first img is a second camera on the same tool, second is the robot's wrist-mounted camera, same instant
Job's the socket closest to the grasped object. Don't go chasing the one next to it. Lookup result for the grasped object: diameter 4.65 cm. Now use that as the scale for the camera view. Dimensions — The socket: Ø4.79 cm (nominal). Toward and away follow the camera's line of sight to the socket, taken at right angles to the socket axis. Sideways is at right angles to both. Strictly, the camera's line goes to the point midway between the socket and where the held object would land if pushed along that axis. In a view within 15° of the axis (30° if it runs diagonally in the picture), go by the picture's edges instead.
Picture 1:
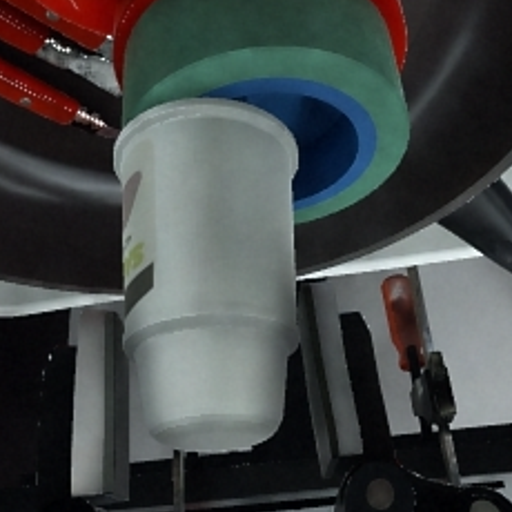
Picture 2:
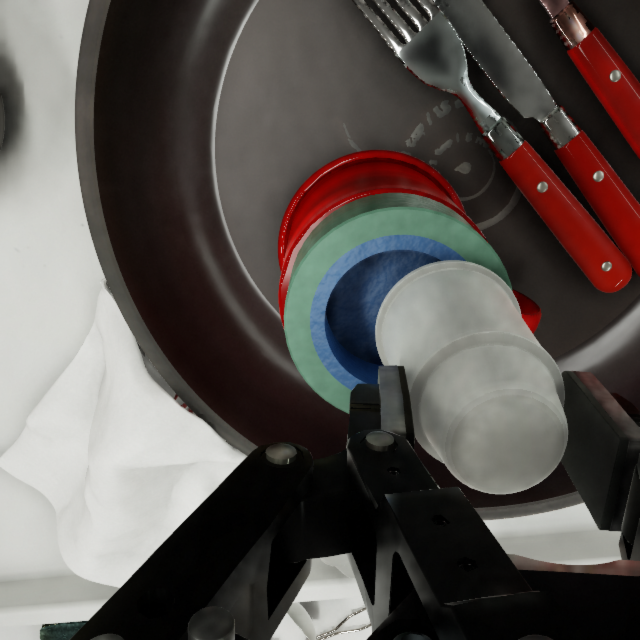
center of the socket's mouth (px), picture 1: [267, 156]
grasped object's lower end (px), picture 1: [207, 159]
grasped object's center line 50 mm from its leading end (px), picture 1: [212, 343]
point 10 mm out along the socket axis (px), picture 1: [270, 188]
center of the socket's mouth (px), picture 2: [398, 322]
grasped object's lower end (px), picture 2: [447, 329]
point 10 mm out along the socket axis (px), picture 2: [402, 333]
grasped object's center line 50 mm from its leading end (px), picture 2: [484, 402]
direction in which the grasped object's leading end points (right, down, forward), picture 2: [0.00, -0.35, 0.94]
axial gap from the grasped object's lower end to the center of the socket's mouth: 0.0011 m
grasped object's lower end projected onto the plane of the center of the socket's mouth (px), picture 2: [446, 328]
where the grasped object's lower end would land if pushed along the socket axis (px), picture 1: [207, 155]
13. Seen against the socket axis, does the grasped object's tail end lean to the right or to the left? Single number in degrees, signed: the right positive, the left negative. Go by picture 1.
-1
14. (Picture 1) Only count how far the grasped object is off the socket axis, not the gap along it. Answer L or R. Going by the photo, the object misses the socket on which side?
L
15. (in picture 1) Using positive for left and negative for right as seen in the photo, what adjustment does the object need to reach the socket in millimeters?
-15.6 mm
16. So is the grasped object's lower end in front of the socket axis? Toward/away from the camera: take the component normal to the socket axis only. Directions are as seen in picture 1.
yes
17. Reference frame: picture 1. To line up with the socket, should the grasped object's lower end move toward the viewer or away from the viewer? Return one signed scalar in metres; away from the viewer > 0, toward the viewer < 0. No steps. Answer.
0.0021
